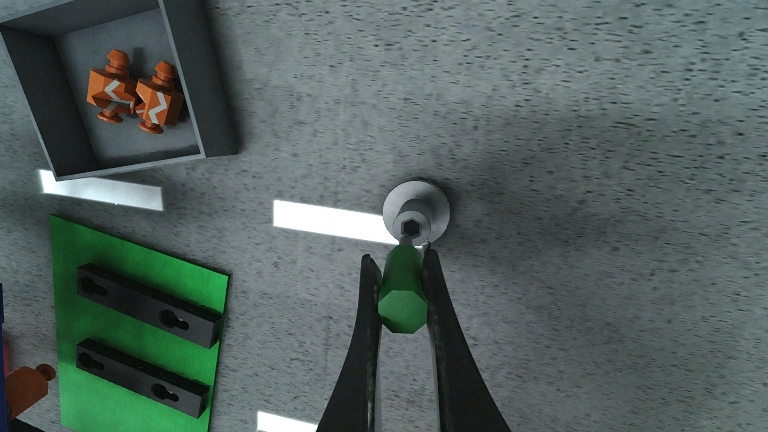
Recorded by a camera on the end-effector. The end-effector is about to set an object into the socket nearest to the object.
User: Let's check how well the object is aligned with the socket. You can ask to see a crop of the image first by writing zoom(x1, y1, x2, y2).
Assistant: zoom(360, 180, 460, 280)
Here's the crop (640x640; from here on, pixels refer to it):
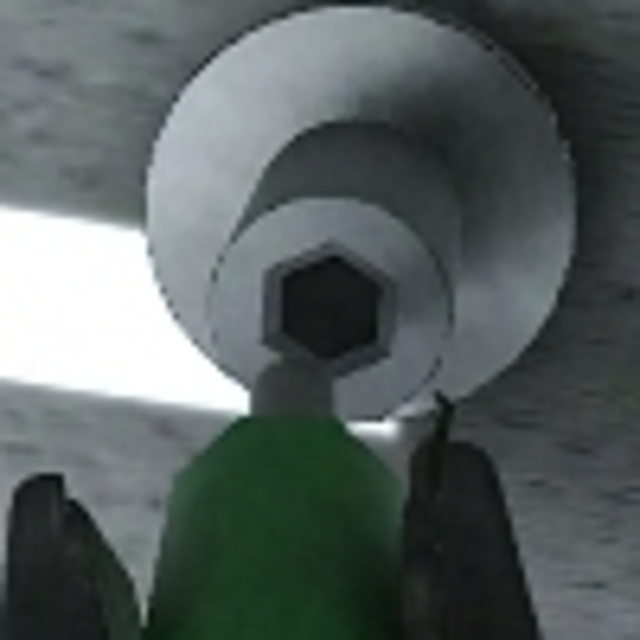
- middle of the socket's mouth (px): (329, 313)
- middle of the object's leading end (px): (294, 370)
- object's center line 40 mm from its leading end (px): (285, 573)
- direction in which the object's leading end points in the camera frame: [0.08, -0.27, 0.96]
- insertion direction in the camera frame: [0.17, -0.25, 0.95]
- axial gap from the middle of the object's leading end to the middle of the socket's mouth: 11.3 mm
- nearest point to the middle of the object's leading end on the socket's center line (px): (317, 352)
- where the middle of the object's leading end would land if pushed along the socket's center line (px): (307, 330)
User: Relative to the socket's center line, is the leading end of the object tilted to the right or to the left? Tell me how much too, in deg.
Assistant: left, 5 deg
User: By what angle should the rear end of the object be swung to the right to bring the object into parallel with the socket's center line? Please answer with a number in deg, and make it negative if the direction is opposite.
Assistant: -5
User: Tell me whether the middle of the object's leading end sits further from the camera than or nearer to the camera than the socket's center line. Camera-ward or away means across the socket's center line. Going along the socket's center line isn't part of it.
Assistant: further
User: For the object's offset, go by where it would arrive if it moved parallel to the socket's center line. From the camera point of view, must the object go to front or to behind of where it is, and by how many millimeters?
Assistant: To front, 2.2 mm
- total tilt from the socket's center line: 5 deg
